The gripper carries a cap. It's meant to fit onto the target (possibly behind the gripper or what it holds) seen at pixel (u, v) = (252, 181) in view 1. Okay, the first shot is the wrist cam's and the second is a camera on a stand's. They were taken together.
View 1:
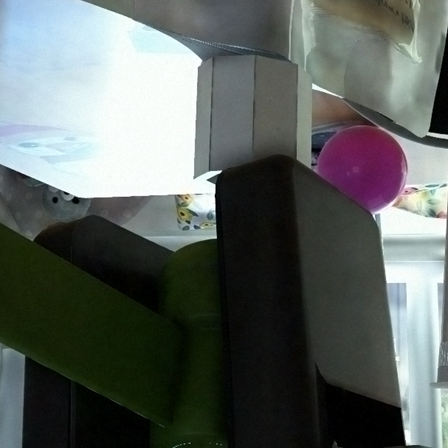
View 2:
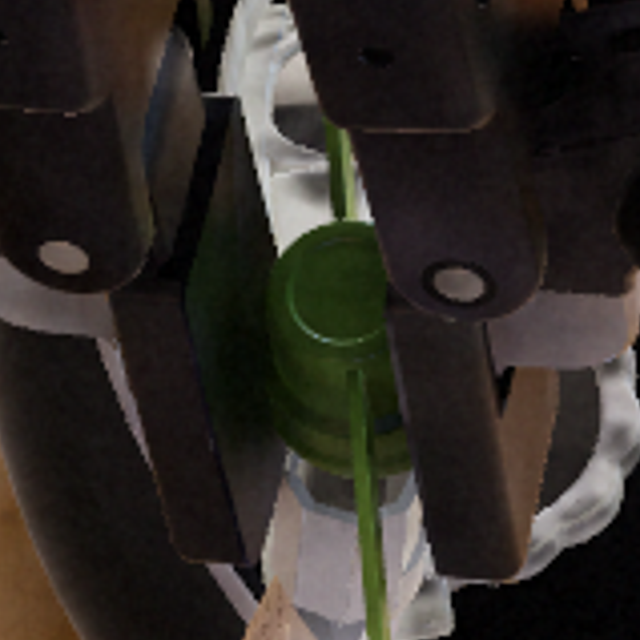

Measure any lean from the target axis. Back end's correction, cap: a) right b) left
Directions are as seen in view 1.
a

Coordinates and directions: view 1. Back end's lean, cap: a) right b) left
b

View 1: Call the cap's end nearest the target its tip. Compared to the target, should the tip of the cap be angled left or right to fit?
Left.

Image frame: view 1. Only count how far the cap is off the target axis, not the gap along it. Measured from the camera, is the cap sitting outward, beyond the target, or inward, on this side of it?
Outward

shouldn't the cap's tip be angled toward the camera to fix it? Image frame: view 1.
yes

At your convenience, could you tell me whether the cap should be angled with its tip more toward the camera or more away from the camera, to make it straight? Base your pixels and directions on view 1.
Toward
